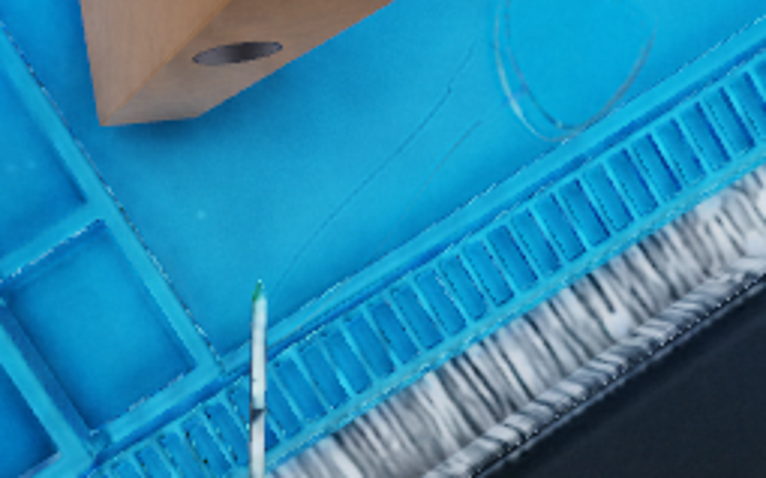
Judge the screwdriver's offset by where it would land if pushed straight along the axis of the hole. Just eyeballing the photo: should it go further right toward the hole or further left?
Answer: It should go further right.
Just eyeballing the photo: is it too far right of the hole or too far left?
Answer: It's too far left.
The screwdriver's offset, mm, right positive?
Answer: -1.6 mm
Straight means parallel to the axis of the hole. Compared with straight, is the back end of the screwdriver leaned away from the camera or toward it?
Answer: Toward the camera
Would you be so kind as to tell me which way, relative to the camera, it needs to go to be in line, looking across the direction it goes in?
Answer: Toward the camera
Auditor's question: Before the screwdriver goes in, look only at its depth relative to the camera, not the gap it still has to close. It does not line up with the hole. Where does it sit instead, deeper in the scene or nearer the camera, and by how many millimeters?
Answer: Deeper in the scene, 4.1 mm
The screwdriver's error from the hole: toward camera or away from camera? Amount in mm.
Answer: Away from camera, 4.1 mm.
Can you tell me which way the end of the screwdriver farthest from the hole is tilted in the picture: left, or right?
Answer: Left
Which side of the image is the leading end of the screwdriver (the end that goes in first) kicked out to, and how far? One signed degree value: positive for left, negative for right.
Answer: -9°
